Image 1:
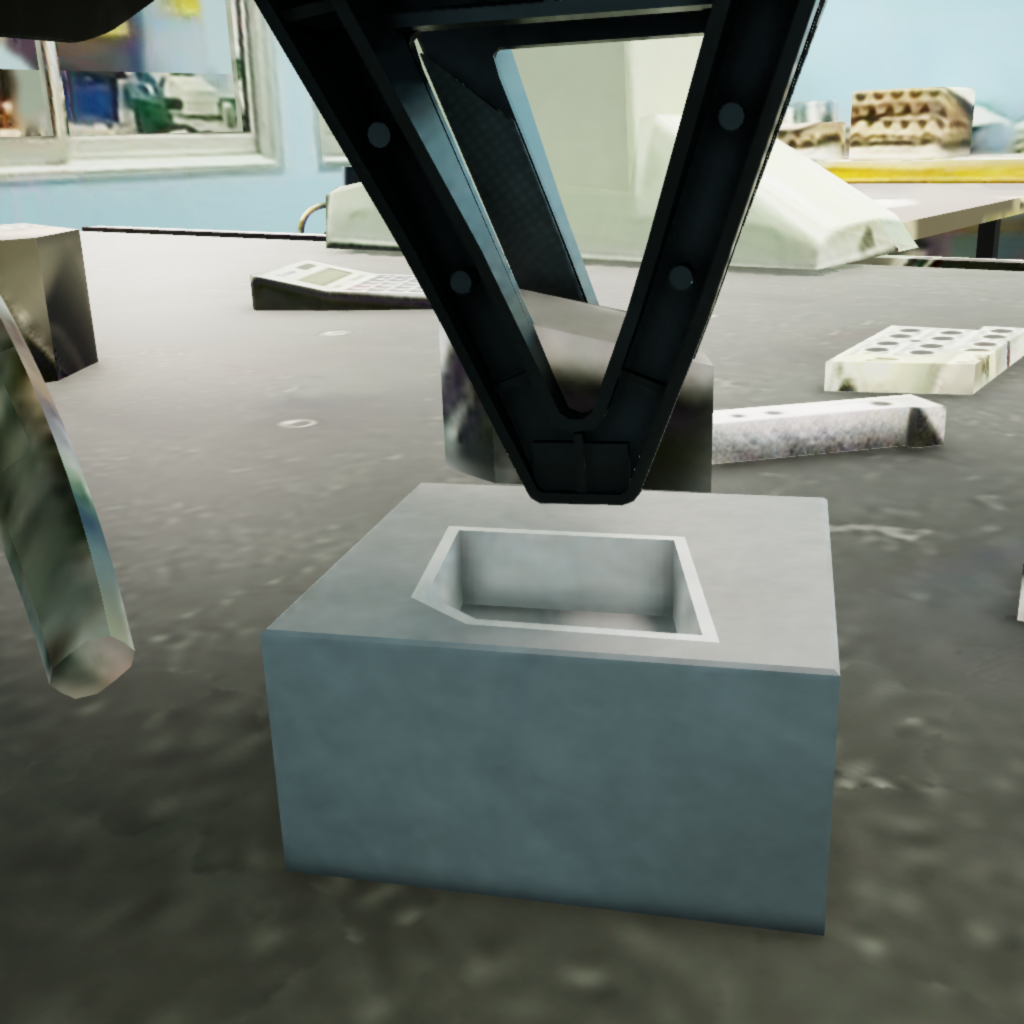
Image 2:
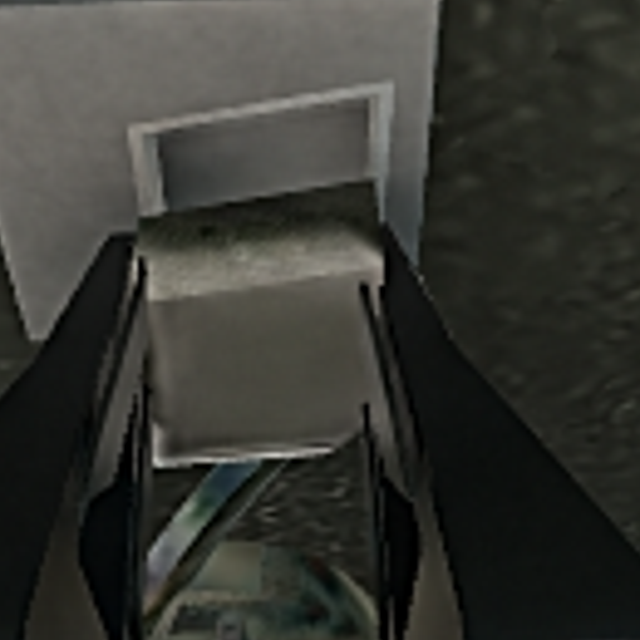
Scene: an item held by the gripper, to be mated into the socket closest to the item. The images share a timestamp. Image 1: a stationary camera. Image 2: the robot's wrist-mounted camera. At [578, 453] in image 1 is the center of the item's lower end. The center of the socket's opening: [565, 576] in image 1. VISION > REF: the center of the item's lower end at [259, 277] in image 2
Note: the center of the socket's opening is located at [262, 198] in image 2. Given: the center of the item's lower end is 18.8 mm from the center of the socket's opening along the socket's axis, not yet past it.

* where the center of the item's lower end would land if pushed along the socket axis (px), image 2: [260, 188]
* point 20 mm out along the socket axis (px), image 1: [562, 444]

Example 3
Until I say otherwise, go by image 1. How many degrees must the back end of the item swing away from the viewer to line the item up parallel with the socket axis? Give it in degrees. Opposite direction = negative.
0
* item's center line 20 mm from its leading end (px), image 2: [257, 387]

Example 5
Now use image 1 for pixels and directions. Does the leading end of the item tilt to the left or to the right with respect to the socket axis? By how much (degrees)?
0°

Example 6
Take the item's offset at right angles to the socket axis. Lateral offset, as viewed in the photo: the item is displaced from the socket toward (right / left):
Right
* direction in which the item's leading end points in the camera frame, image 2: [-0.01, -0.76, 0.65]
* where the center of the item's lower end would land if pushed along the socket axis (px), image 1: [580, 576]
